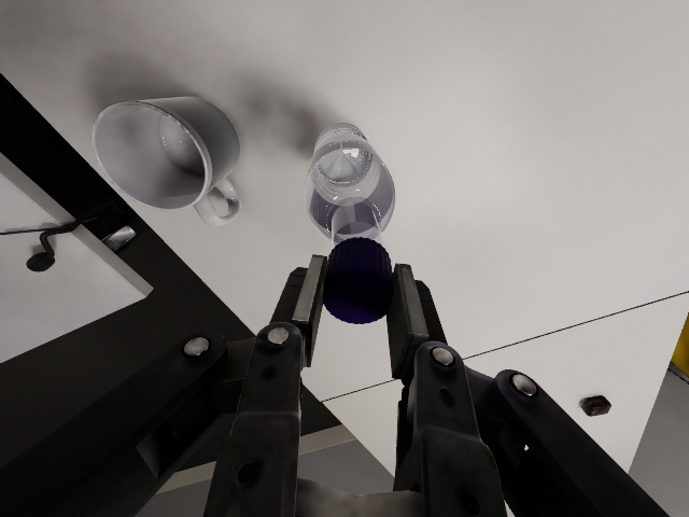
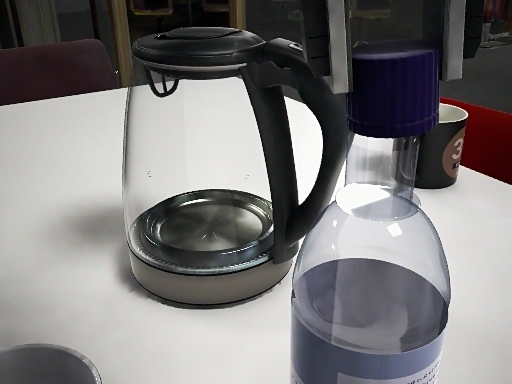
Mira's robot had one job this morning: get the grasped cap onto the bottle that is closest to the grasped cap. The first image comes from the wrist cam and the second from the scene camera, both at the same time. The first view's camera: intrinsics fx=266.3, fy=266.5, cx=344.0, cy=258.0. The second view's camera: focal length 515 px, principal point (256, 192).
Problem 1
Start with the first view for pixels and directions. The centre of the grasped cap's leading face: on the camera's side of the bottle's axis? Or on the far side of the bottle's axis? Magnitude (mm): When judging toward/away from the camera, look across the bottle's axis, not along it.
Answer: far side, 6 mm
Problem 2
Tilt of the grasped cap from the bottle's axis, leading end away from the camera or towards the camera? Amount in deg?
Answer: away, 1.6°
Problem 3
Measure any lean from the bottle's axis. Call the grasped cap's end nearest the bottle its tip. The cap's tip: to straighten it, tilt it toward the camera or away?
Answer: Toward, by 1.6°.
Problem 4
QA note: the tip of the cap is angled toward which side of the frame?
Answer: Right
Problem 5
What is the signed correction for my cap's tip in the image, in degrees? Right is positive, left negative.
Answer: -6.1°
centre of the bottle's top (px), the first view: (354, 224)
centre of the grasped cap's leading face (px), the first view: (359, 264)
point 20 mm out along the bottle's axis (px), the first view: (357, 241)
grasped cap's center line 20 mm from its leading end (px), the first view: (358, 291)
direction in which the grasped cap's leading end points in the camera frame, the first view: [0.07, -0.54, 0.84]
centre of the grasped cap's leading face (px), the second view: (391, 123)
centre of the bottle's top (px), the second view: (377, 198)
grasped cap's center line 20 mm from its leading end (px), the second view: (391, 63)
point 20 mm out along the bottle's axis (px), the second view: (382, 147)
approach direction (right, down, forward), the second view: [0.02, 0.90, 0.43]
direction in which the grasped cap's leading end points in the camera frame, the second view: [0.13, 0.89, 0.43]
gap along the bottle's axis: 31 mm
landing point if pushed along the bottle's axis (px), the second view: (383, 205)
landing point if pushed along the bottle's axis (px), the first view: (354, 233)
